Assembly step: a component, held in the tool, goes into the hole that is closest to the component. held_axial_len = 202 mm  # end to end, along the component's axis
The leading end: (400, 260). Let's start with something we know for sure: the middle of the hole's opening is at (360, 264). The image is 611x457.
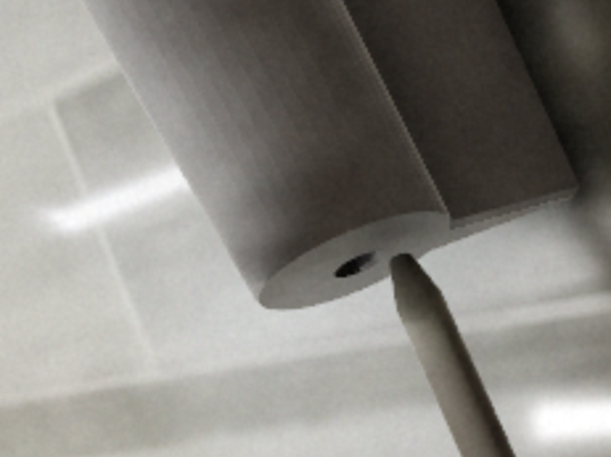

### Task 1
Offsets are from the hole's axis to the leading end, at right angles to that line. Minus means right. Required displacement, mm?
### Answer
5.0 mm
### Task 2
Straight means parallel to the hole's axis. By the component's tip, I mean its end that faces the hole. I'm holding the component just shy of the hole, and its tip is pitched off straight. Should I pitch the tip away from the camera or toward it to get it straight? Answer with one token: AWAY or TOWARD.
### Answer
TOWARD
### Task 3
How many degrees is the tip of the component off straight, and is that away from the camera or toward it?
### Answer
15°, away from the camera
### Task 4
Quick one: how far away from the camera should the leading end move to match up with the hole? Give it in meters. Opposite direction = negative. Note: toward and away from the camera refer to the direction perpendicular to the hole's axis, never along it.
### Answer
0.0047
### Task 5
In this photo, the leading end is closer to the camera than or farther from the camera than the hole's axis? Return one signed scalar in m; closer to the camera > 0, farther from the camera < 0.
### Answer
0.0047
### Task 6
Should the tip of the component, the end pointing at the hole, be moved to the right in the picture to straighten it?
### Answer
No
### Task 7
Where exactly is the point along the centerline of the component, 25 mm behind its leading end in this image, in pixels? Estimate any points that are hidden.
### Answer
(476, 432)
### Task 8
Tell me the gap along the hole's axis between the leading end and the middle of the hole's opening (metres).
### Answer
0.0029 m
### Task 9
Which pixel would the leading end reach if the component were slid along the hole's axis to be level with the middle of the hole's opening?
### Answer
(390, 239)
